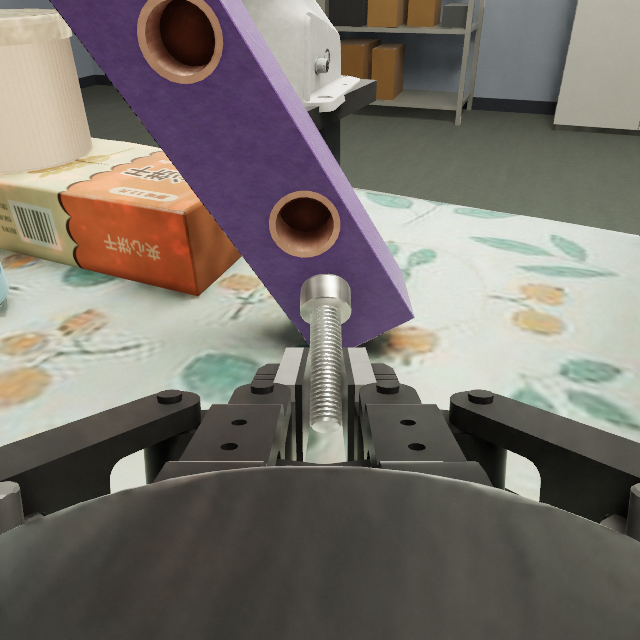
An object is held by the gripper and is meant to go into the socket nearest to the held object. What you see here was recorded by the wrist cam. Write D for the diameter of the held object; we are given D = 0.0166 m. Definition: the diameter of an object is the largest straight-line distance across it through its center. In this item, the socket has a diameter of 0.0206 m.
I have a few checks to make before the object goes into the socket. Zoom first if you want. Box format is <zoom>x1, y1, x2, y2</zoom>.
<zoom>150, 150, 540, 540</zoom>
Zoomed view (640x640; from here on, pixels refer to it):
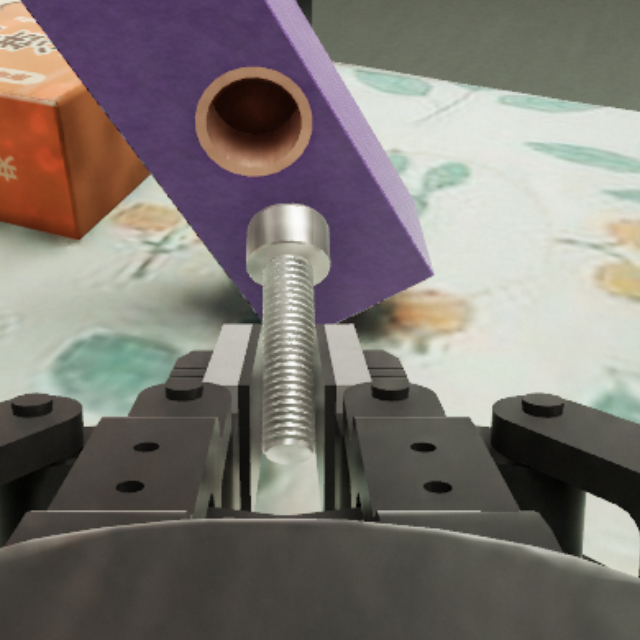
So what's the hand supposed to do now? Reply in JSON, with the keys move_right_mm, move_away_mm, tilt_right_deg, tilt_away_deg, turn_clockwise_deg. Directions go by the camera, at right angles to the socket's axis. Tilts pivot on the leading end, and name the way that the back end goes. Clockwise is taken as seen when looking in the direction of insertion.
{"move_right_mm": -7.3, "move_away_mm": -13.5, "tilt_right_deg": 0, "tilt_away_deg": -21, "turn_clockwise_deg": 0}
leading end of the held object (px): (288, 228)
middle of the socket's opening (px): (253, 123)
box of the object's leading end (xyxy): [247, 201, 328, 253]
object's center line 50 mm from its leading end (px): (289, 452)
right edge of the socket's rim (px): (301, 123)
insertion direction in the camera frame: [-0.01, -0.54, 0.84]
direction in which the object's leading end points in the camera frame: [0.00, -0.80, 0.60]
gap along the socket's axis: 22.1 mm
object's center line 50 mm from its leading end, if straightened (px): (292, 382)
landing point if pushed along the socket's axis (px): (286, 180)
